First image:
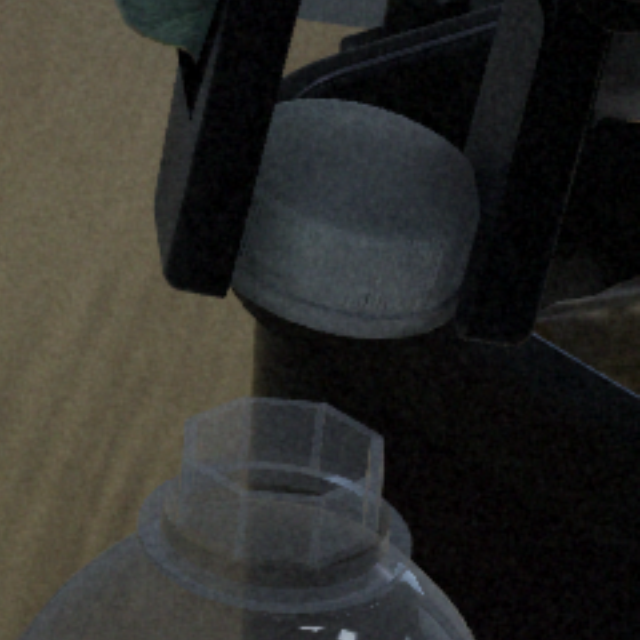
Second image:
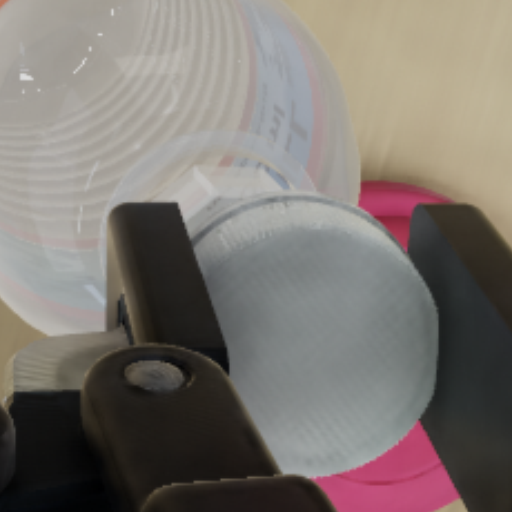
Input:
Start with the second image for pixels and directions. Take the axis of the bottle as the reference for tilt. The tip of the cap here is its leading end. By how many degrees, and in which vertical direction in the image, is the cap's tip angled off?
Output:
5° down
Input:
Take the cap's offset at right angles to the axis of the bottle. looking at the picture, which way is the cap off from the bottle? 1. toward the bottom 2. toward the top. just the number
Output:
2
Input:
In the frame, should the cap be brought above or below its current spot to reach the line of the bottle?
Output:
Below
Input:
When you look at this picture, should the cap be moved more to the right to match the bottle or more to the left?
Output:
right
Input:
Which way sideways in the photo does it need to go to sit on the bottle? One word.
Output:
right
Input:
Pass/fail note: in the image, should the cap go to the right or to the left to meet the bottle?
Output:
To the right
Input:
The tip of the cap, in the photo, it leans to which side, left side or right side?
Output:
right
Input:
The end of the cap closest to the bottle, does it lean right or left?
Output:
It leans right.
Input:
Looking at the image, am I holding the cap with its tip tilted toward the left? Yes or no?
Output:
No
